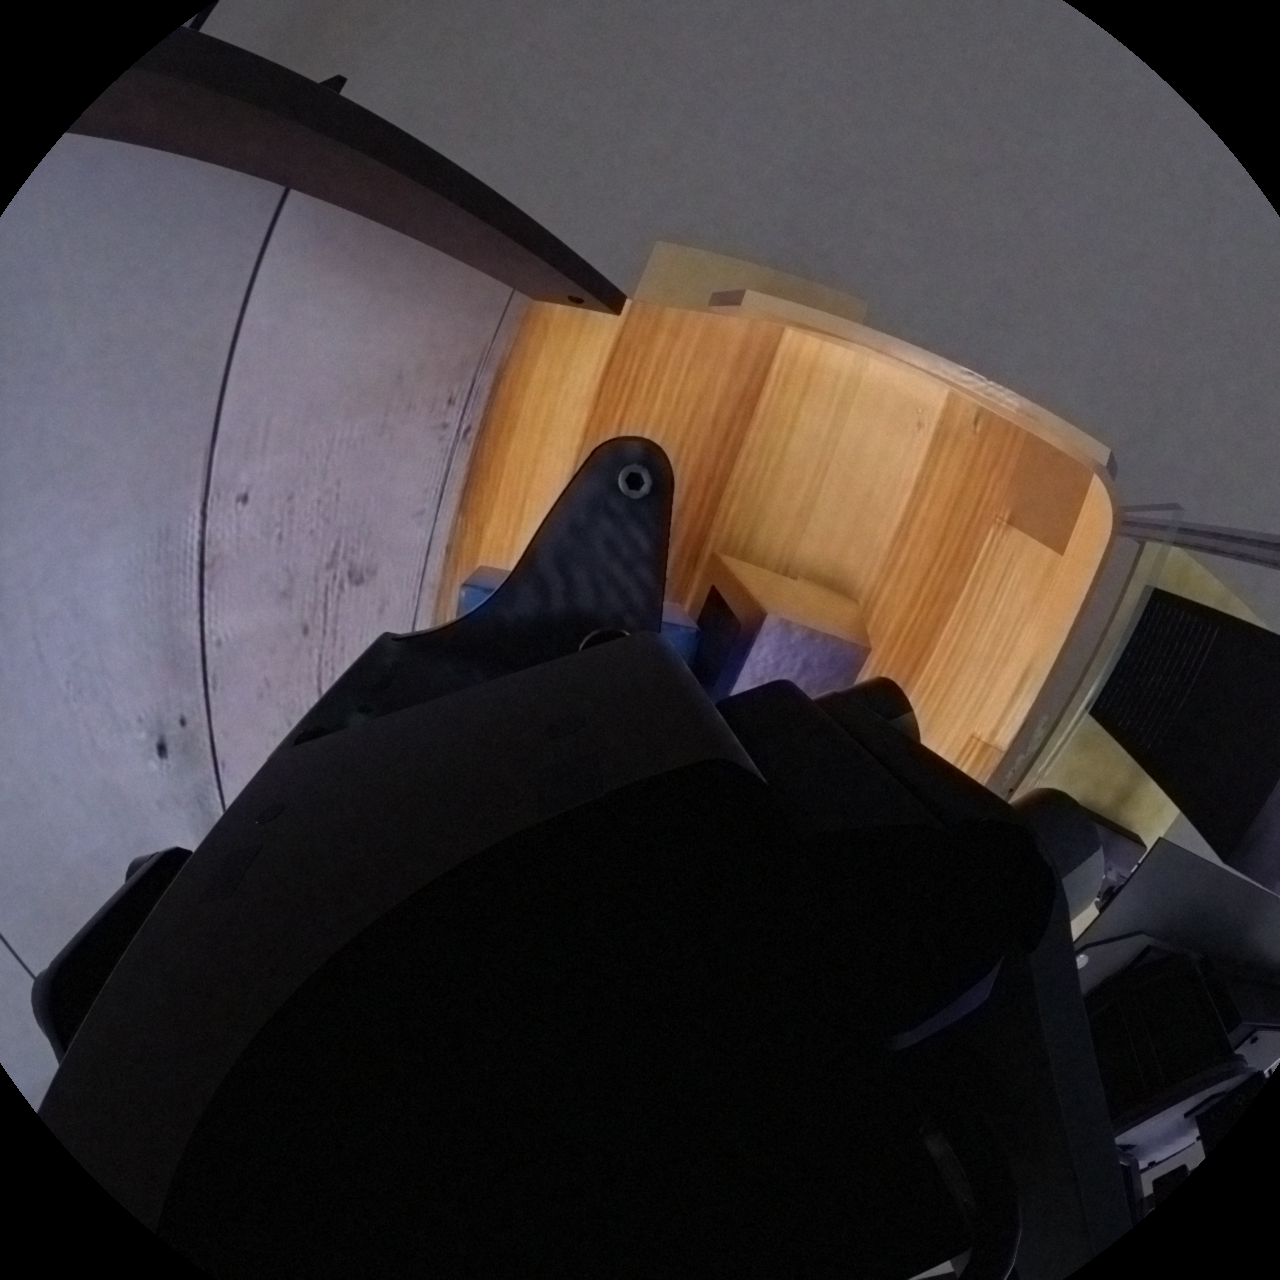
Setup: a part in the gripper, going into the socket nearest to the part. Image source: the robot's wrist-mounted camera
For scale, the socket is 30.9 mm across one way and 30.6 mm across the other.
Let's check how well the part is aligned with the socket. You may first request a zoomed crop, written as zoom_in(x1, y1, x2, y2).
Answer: zoom_in(590, 500, 870, 780)
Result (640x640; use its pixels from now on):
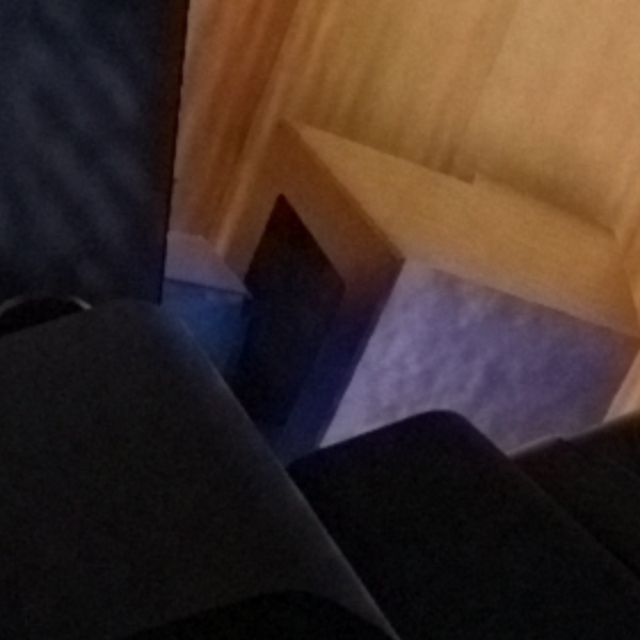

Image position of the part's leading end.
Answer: (202, 373)

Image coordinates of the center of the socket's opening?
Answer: (260, 351)

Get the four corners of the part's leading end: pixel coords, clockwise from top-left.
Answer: (208, 236), (262, 298), (195, 528), (155, 433)

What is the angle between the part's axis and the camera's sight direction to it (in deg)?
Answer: 74 degrees

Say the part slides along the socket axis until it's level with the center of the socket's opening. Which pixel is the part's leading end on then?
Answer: (222, 379)

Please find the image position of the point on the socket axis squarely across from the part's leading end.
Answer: (239, 345)

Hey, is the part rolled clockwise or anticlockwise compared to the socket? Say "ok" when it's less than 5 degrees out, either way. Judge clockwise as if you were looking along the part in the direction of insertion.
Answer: anticlockwise

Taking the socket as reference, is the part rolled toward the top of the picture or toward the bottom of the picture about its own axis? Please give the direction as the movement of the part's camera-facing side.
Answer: up

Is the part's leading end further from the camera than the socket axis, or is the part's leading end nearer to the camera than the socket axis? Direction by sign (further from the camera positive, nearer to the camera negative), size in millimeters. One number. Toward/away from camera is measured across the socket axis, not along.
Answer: 11

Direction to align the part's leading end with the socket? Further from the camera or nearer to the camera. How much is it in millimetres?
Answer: nearer, 11 mm

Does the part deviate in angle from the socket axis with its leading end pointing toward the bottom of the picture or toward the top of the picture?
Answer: up

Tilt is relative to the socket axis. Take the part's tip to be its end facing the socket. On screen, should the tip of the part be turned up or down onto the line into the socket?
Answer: down

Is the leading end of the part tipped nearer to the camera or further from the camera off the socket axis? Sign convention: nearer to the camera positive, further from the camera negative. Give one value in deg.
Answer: 1

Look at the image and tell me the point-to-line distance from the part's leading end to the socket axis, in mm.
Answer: 12 mm
